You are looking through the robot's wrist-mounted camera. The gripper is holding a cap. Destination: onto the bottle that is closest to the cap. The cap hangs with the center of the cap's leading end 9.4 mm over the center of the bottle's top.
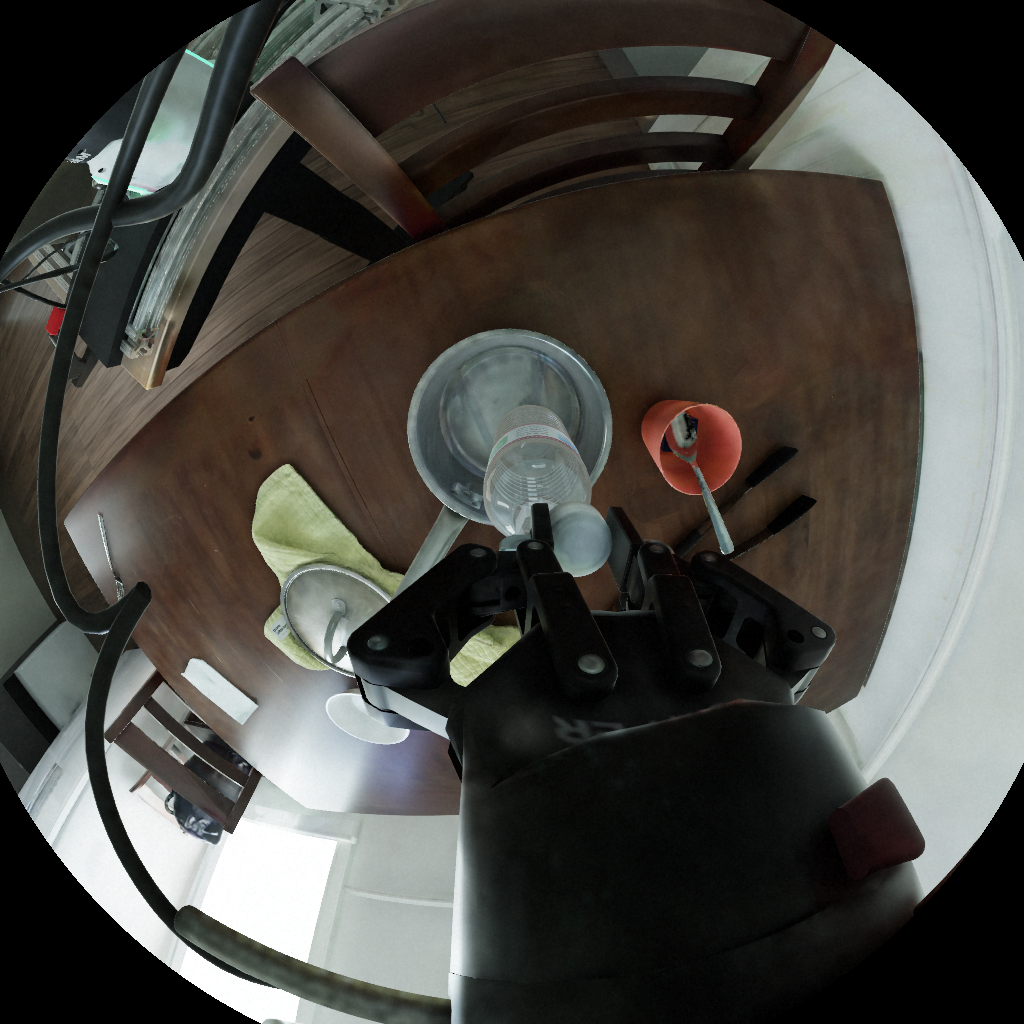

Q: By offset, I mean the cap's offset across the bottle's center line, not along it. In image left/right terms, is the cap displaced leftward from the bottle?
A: No
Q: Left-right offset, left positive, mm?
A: -14.2 mm
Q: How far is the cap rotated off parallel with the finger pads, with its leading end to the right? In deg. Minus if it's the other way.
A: 0
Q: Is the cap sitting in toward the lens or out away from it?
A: in
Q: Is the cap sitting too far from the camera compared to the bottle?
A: No
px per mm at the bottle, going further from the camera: 1.9
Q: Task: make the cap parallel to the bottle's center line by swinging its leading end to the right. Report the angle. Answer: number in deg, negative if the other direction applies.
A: 3
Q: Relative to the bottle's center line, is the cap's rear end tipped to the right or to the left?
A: right
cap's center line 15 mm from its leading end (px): [578, 544]
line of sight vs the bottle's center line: 28°
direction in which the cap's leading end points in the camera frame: [-0.01, -0.29, 0.96]
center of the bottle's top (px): [541, 532]
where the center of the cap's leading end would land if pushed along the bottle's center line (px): [570, 523]
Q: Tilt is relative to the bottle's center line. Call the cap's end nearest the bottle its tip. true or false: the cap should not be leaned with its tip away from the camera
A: true
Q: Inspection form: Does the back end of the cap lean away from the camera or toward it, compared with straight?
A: The back end leans 7° toward the camera.
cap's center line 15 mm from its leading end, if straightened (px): [576, 548]
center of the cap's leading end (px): [572, 532]
